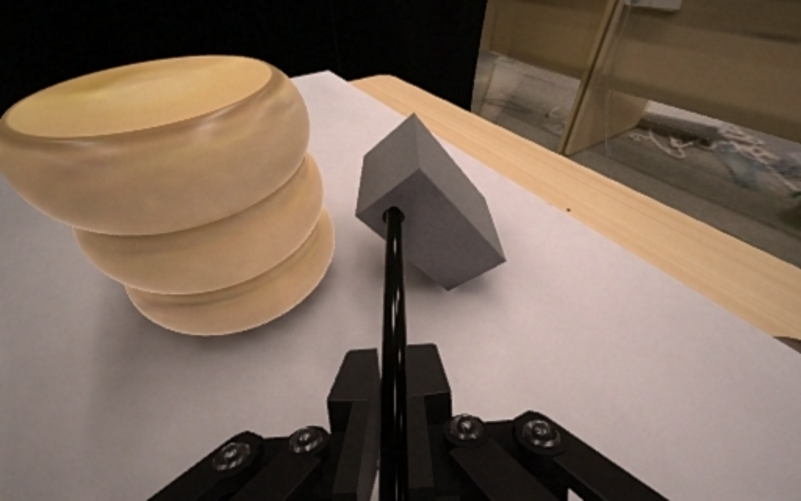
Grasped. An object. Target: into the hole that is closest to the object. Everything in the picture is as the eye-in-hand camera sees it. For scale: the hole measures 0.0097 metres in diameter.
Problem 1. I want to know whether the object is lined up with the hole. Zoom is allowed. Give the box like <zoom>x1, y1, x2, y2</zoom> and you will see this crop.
<zoom>300, 130, 460, 290</zoom>
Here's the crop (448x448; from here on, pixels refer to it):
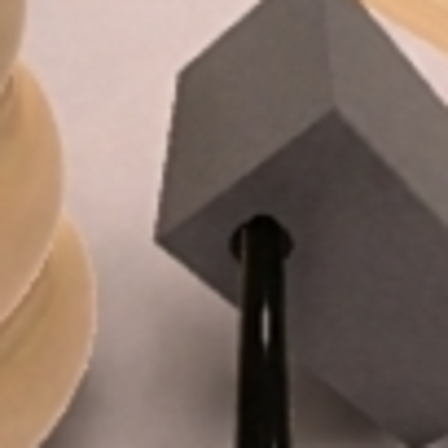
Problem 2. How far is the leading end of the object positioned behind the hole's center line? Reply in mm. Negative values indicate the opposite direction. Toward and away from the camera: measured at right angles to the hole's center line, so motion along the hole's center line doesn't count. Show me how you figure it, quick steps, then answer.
Leading end at (262, 221), hole at (261, 244)
Gap along the axis ≈ 3.8 mm
Pushed straight in, it lands at (262, 205)
Its miss has a component of 38.9 px toward the viewer
Scale that way ≈ 5.38 px/mm
Offset = 38.9 / 5.38 = 7.2 mm
So: -7.2
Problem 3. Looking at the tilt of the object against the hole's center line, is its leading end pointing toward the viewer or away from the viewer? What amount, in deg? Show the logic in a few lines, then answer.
If it were straight, the object would be seen about 37° from end-on
It's seen about 36° from end-on
Its rear end leans 37 - 36 = 1° toward the viewer, so its leading end points away from the viewer
So: away, 1 degree
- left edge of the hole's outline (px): (229, 244)
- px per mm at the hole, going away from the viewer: 5.2
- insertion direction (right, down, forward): [-0.01, -0.70, 0.72]
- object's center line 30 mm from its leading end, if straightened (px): (261, 373)
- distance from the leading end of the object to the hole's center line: 7.2 mm
